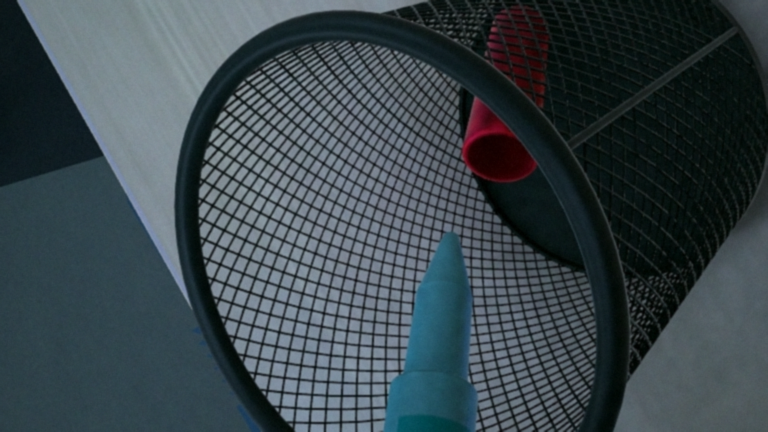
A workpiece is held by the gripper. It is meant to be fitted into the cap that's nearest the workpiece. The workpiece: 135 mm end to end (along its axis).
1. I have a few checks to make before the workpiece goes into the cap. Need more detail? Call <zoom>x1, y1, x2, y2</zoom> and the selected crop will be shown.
<zoom>280, 50, 630, 400</zoom>
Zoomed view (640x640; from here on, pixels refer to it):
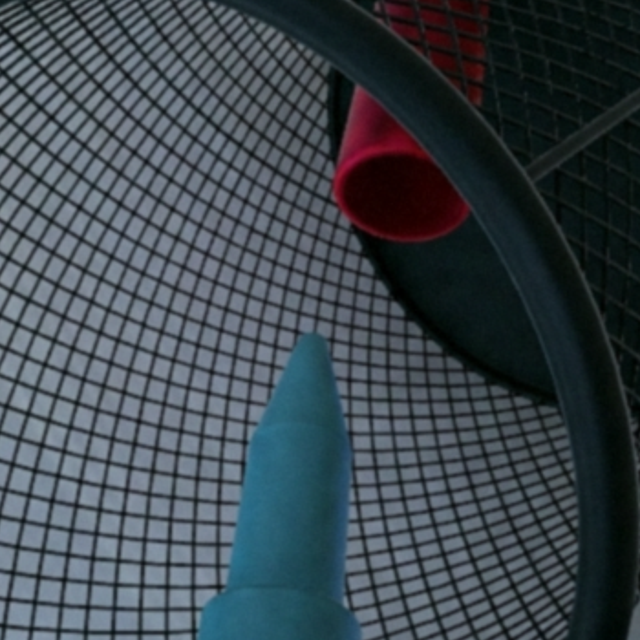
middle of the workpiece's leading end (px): [313, 338]
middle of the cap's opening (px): [401, 196]
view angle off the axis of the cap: 47°
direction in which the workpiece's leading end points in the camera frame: [0.13, -0.79, 0.60]
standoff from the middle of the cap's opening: 0.0206 m
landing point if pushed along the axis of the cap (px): [338, 203]
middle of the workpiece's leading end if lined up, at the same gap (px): [379, 332]

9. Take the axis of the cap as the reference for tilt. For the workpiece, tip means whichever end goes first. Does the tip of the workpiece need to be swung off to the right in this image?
Yes.

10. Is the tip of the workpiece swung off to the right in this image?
No.

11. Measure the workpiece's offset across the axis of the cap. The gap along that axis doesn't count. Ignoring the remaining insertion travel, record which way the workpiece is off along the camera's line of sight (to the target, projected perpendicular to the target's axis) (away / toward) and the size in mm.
Away, 3.1 mm
